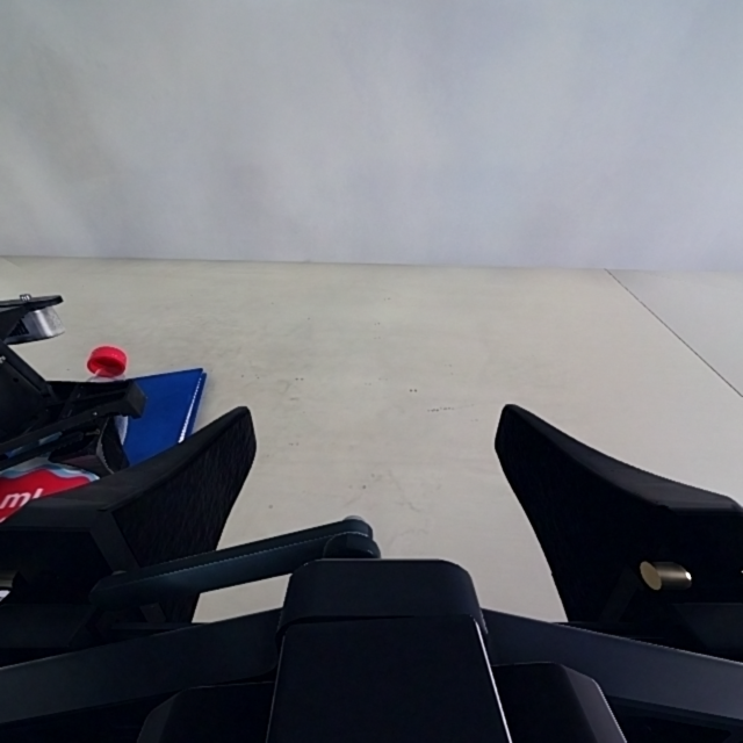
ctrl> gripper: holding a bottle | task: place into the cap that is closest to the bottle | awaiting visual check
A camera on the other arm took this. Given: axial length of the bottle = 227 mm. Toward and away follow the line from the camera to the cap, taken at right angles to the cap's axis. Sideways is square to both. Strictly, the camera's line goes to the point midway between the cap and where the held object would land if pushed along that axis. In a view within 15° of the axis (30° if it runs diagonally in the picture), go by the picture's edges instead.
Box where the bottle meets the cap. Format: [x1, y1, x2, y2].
[60, 310, 180, 430]
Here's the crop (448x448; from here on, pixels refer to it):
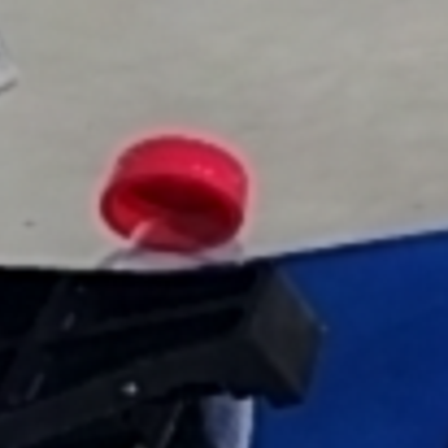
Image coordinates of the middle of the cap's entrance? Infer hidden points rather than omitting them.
(173, 214)
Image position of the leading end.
(189, 250)
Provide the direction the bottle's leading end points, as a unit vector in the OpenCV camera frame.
[-0.28, -0.63, 0.73]
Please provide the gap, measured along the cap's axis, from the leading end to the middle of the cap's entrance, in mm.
12.9 mm
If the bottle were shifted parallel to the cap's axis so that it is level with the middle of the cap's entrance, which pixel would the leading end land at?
(197, 218)
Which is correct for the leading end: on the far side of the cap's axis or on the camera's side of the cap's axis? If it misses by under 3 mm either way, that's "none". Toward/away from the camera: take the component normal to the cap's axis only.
none
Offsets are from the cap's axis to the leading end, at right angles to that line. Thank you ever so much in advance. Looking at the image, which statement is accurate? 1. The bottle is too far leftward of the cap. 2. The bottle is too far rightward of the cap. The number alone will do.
2
